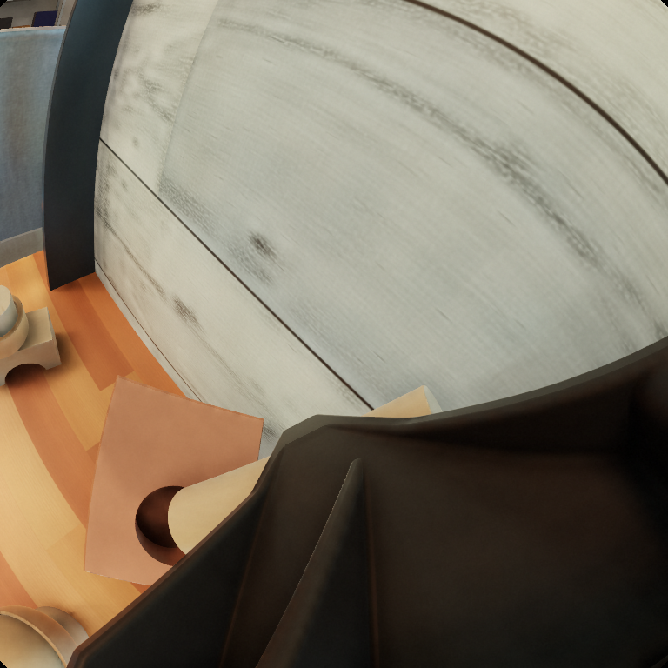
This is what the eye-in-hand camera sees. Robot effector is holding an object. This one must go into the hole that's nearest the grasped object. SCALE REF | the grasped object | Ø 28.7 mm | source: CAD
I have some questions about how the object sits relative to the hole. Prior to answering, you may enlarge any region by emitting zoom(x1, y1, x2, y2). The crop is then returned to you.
zoom(80, 420, 280, 620)
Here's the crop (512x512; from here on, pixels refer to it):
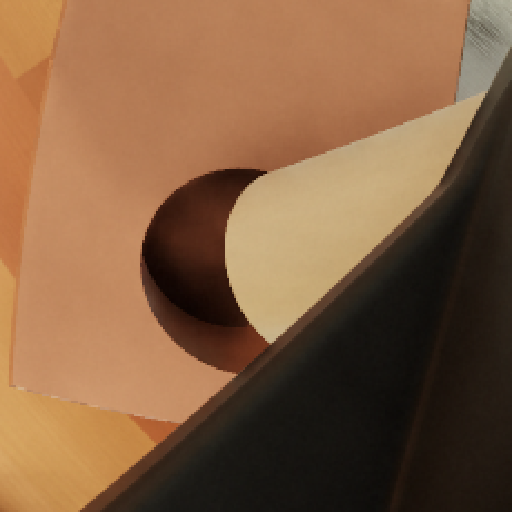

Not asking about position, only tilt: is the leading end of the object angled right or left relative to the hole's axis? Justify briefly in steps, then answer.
Leading end at (309, 265)
10 mm back along its center line: (354, 255)
If it were straight, that would be at (324, 281)
The difference has a component of 32.6 px right
At about 7.35 px/mm, that's 32.6 / 7.35 = 4.4 mm
Its back end leans asin(4.4 / 10) = 26° that way, so its leading end points left
Answer: Left

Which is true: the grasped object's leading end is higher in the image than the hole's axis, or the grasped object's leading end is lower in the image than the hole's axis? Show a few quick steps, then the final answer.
Leading end at (309, 265), hole at (249, 274)
Gap along the axis ≈ 9.6 mm
Pushed straight in, it lands at (296, 252)
Its miss has a component of 24.7 px up in the image
Scale that way ≈ 6.25 px/mm
Offset = 24.7 / 6.25 = 4.0 mm
Answer: Higher

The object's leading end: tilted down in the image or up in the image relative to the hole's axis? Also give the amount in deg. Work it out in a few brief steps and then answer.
Leading end at (309, 265)
10 mm back along its center line: (354, 255)
If it were straight, that would be at (324, 281)
The difference has a component of 23.7 px up in the image
At about 7.13 px/mm, that's 23.7 / 7.13 = 3.3 mm
Its back end leans asin(3.3 / 10) = 19° that way, so its leading end points down in the image
Answer: Down, 19 degrees

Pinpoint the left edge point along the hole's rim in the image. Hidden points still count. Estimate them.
(140, 264)

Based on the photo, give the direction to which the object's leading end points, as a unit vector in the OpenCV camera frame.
[-0.84, 0.48, 0.27]

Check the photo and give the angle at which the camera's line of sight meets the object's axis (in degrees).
39 degrees

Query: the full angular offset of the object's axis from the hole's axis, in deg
34 degrees
